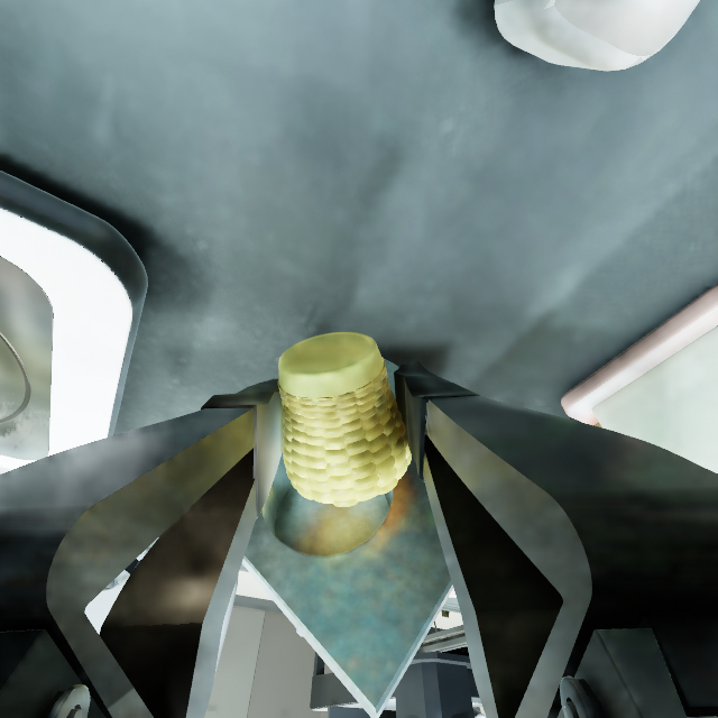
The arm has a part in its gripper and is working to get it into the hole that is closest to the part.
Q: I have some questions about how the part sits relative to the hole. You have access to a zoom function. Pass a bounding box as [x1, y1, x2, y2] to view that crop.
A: [110, 290, 440, 620]
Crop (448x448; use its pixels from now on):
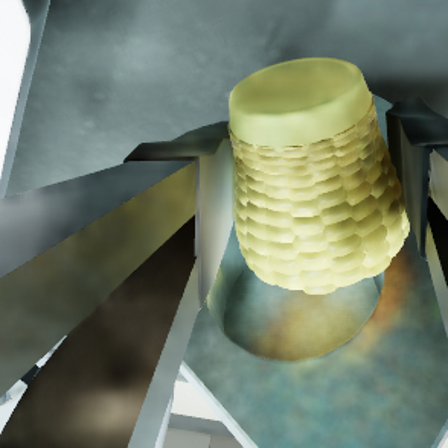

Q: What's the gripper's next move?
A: Swing the part's tail end 5 degrees right and 17 degrees towards the camera, pivoting on its leading end. Move the part 7.9 mm left and 4.5 mm towards the camera. Then push it straight in.

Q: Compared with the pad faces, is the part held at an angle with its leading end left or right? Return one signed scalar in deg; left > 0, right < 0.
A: -7
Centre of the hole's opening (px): [295, 265]
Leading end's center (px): [325, 228]
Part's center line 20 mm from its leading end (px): [310, 156]
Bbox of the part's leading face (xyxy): [243, 178, 408, 297]
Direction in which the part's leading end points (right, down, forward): [0.15, 0.89, 0.44]
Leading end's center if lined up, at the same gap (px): [292, 251]
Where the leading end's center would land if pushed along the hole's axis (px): [326, 242]
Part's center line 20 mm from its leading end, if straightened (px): [321, 173]
